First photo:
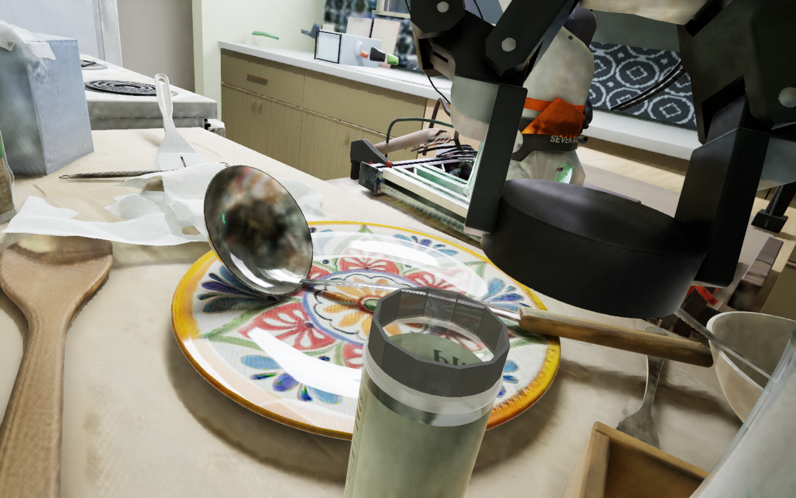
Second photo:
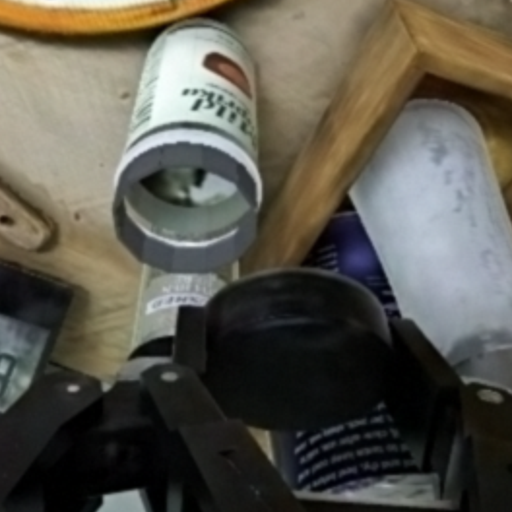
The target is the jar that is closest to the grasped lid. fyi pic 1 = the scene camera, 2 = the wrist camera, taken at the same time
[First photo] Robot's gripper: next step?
Move the grasped lid 31.9 mm to the left and 4.5 mm away from the viewer. Then slide it straight on.

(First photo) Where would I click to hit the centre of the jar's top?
(441, 321)

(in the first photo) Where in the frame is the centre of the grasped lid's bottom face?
(574, 264)

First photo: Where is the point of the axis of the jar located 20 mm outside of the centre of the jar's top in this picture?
(453, 267)

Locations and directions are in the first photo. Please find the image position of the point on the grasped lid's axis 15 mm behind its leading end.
(594, 212)

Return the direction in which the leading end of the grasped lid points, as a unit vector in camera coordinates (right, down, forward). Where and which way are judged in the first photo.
[-0.17, 0.89, 0.41]

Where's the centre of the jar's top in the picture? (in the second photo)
(184, 223)

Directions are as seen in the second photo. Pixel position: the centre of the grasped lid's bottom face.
(289, 332)

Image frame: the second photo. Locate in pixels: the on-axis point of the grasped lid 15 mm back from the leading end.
(294, 378)

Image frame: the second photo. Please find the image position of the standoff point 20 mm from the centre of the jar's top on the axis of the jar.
(180, 269)

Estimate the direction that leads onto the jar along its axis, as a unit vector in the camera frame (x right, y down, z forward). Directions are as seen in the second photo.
[0.07, -0.66, 0.74]

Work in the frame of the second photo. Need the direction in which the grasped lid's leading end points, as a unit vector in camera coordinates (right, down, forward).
[0.06, -0.66, 0.75]

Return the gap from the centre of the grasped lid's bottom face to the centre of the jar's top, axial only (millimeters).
33.4 mm

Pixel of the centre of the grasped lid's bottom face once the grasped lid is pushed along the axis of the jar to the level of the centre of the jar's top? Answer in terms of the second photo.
(282, 250)

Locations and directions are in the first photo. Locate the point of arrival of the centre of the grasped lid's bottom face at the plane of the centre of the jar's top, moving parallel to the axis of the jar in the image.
(539, 362)

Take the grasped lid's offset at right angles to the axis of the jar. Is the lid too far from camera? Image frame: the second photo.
Yes

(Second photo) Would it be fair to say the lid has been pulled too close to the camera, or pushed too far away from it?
pushed
